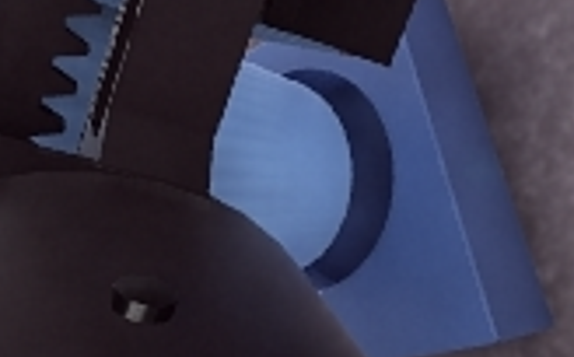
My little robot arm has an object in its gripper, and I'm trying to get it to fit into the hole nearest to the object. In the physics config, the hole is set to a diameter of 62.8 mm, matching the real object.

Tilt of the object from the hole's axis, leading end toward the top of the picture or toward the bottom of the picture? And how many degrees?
0°

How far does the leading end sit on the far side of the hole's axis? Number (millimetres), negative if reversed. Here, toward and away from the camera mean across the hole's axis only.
4.9
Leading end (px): [274, 177]
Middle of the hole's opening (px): [297, 178]
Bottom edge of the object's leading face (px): [267, 273]
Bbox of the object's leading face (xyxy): [208, 82, 354, 274]
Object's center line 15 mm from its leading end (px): [237, 174]
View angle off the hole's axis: 40°
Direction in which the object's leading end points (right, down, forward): [0.70, 0.08, 0.71]
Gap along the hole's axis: 4.1 mm
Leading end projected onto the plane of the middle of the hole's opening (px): [284, 178]
